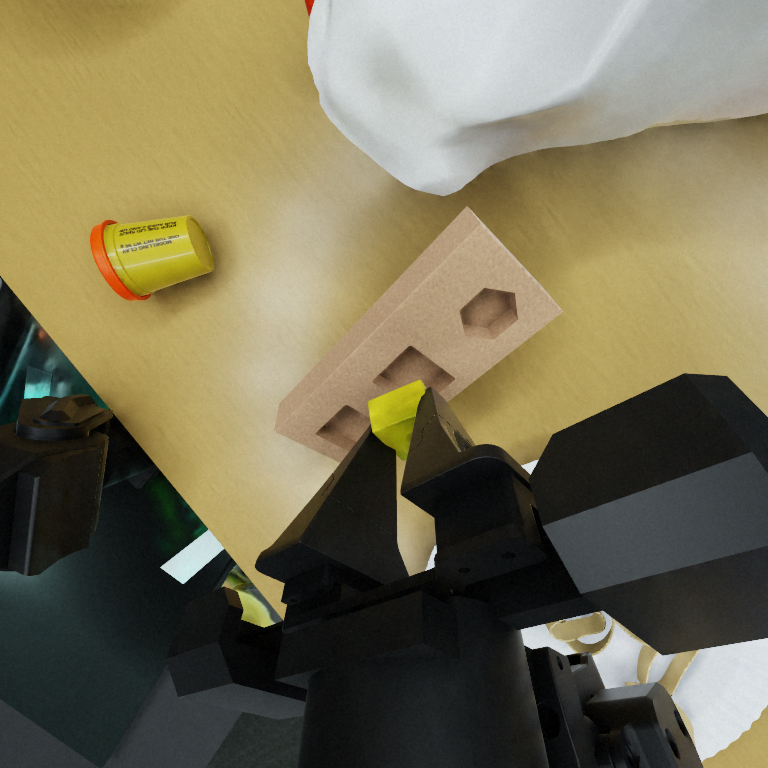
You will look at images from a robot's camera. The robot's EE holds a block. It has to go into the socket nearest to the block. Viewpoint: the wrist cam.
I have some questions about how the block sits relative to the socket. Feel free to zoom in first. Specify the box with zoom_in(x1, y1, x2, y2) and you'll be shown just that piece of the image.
zoom_in(310, 270, 500, 460)
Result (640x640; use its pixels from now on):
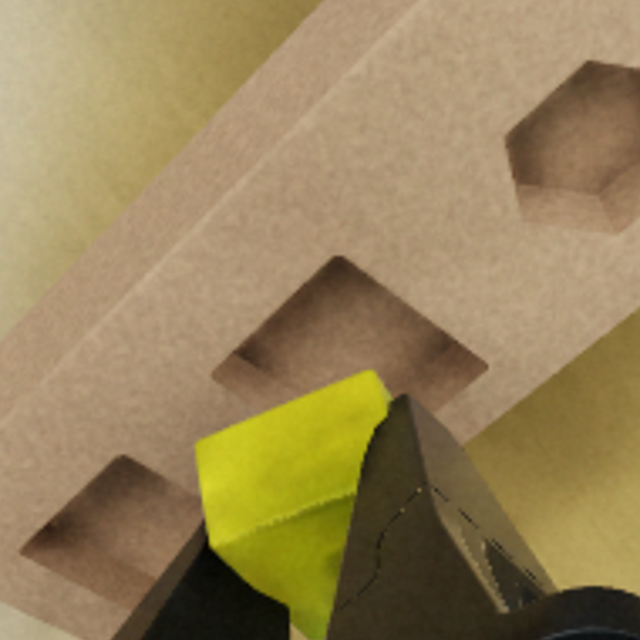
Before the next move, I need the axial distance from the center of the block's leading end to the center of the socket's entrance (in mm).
19
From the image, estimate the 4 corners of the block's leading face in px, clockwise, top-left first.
[188, 438], [372, 363], [455, 483], [289, 545]
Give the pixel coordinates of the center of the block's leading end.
[327, 461]
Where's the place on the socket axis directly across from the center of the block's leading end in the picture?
[367, 455]
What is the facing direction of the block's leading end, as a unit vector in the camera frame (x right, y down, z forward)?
[-0.11, -0.75, 0.65]
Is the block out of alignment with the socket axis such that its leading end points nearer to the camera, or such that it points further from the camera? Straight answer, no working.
nearer
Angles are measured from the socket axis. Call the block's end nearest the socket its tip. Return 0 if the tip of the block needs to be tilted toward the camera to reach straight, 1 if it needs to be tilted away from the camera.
1
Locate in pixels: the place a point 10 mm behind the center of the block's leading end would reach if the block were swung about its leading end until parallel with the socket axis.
[336, 512]
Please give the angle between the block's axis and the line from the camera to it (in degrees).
54
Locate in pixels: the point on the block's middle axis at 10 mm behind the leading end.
[338, 519]
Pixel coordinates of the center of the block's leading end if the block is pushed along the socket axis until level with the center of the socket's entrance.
[312, 376]
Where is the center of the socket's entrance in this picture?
[350, 370]
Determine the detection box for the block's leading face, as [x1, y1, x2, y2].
[188, 363, 455, 545]
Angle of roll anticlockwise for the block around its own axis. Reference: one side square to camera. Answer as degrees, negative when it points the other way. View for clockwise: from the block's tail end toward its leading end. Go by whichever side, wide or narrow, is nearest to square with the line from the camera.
18
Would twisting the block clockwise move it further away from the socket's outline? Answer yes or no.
Yes
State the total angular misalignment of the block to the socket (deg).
9
